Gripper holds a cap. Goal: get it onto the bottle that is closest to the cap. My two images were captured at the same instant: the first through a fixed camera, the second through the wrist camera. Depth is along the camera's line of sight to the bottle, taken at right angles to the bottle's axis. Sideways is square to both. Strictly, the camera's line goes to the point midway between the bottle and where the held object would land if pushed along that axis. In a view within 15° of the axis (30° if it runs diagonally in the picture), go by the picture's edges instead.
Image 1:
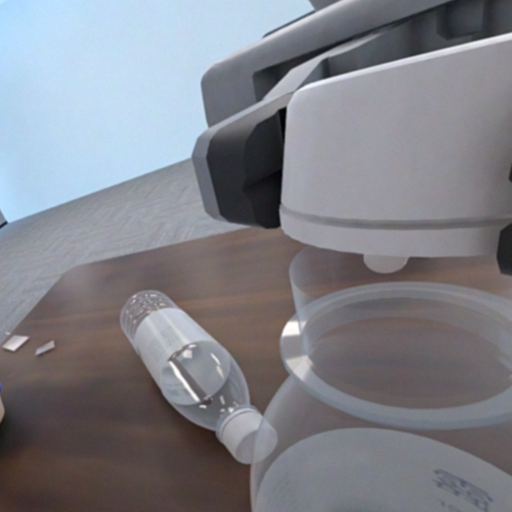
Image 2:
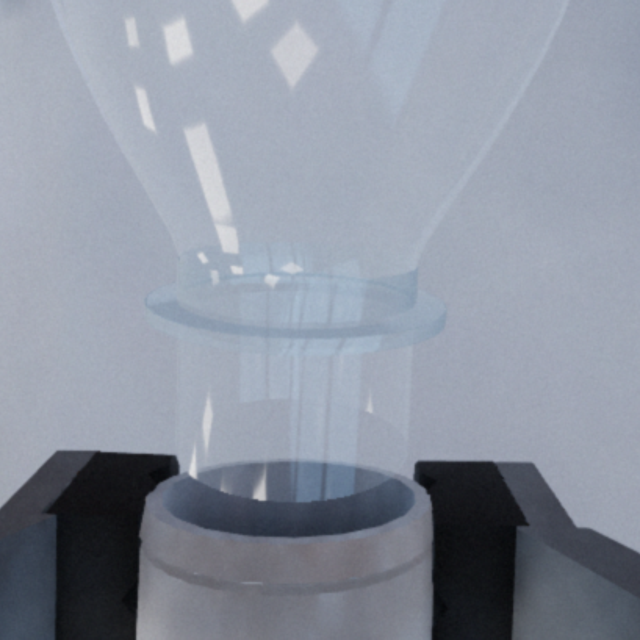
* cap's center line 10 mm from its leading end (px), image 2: [287, 591]
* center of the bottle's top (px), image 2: [297, 315]
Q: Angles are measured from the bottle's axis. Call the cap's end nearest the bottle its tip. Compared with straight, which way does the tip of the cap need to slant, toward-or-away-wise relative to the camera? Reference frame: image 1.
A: Away from the camera
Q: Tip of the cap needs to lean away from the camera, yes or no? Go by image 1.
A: Yes
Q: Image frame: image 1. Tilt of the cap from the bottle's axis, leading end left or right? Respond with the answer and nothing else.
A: left
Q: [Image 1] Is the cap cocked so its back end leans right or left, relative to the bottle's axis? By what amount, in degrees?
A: right, 8°
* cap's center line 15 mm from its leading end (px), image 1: [435, 89]
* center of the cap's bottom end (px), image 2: [290, 492]
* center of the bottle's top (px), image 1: [395, 335]
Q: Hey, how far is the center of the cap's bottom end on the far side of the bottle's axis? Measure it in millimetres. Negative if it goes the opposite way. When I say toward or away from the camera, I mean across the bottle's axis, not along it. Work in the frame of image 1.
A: 2
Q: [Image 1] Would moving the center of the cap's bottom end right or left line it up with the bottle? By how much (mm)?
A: left, 2 mm
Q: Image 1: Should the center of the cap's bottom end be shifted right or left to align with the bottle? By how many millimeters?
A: left, 2 mm
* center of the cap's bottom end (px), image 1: [410, 217]
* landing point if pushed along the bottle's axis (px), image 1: [409, 327]
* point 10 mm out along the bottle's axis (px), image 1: [394, 282]
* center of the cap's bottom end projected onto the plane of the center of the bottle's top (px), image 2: [296, 321]
